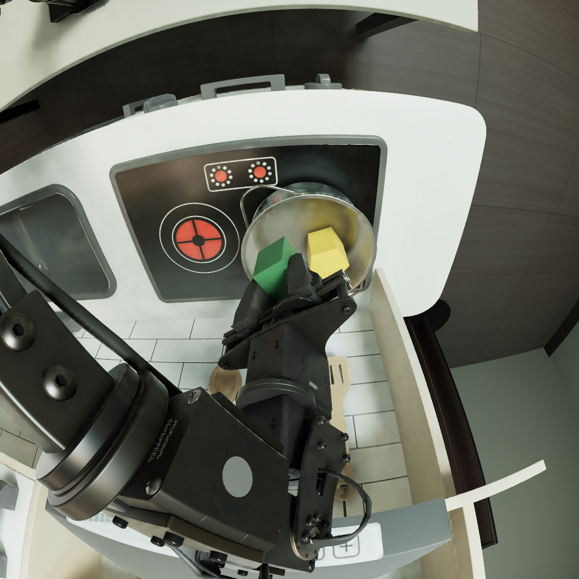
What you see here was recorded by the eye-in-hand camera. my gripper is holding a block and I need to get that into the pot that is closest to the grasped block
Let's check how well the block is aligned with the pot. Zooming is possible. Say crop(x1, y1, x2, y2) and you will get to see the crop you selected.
crop(120, 20, 460, 360)
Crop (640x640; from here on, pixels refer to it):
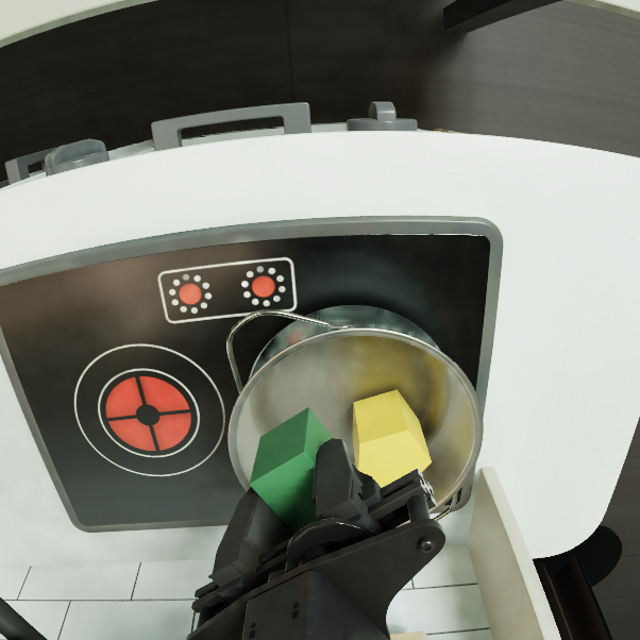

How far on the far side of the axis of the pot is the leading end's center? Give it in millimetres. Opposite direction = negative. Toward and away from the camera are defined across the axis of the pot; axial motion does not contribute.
-7.6

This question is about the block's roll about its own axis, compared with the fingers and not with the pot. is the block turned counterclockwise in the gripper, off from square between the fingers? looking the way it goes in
no

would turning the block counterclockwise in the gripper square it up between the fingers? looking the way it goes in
yes

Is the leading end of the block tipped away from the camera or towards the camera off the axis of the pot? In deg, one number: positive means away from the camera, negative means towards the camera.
5

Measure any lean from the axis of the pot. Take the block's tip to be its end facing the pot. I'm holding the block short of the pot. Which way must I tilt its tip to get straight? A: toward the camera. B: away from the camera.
A

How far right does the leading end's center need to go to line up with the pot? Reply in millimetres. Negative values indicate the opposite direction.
21.6

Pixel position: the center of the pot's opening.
(357, 447)

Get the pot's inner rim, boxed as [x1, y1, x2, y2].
[235, 336, 476, 534]

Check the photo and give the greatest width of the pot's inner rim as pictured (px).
243

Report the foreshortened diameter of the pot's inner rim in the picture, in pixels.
196

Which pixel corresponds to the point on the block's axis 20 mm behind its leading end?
(308, 479)

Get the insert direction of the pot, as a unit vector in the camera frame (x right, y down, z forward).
[-0.03, -0.68, 0.74]

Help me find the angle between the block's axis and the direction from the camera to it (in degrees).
32

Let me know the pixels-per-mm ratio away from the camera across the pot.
1.7

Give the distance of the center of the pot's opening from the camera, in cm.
25.0 cm

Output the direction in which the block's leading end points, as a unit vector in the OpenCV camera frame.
[0.03, -0.61, 0.79]

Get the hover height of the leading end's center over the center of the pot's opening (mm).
11.9

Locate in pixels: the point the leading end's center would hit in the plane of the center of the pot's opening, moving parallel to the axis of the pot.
(309, 438)

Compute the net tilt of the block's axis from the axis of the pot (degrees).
6
